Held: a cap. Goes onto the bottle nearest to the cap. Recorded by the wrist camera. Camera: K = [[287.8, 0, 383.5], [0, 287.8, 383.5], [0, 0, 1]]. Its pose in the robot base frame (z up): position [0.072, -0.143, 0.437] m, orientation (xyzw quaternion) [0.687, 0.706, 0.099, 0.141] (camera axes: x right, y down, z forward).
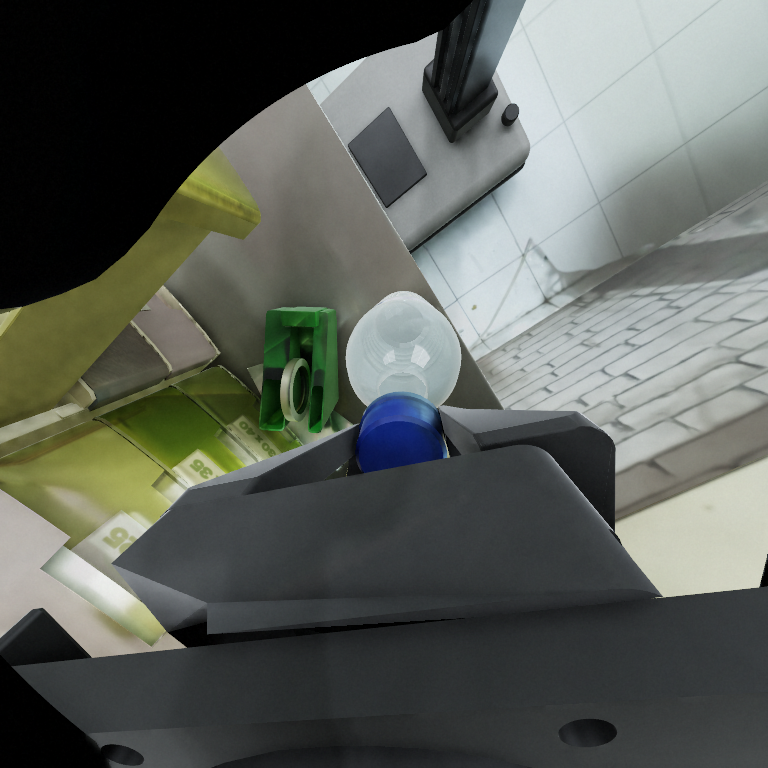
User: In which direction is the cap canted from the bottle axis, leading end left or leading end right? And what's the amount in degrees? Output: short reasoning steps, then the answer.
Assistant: Leading end at [401, 429]
20 mm back along its center line: [400, 458]
If it were straight, that would be at [401, 456]
The difference has a component of 0.8 px left
At about 2.79 px/mm, that's 0.8 / 2.79 = 0.3 mm
Its back end leans asin(0.3 / 20) = 1° that way, so its leading end points right
=> 1 degree right

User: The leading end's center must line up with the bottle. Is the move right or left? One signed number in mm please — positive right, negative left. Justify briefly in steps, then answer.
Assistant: Leading end at [401, 429], bottle at [402, 396]
Gap along the axis ≈ 30.1 mm
Pushed straight on, it lands at [402, 402]
Its miss has a component of 0.4 px left
Scale that way ≈ 1.93 px/mm
Offset = 0.4 / 1.93 = 0.2 mm
=> +0.2

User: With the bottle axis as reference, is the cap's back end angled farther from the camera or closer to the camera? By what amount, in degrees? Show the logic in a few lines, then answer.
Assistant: If it were straight, the cap would be seen about 29° from end-on
It's seen about 31° from end-on
Its back end leans 31 - 29 = 2° farther from the camera, so its leading end points closer to the camera
=> 2 degrees farther

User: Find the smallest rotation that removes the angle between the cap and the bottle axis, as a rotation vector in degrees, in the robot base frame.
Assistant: [-1, -2, 0]

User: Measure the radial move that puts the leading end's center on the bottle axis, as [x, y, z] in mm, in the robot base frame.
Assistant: [-3.1, 0.1, 0.0]

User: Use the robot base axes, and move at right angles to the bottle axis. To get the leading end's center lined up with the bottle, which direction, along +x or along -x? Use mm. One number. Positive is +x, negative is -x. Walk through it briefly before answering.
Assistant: Move right ≈ 0.2 mm, along [-0.03, 1.00, 0.00]
Move farther from the camera ≈ -3.1 mm, along [1.00, 0.03, 0.00]
x: 0.2 × -0.03 + -3.1 × 1.0 = -3.1 mm
=> -3.1

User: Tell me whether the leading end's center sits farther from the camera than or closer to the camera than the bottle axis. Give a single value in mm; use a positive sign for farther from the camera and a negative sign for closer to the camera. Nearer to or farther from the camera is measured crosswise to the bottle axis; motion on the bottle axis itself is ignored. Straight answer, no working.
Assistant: +3.1
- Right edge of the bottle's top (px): [428, 396]
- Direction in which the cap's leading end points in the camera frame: [0.08, -0.37, 0.93]
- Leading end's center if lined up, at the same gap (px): [402, 423]
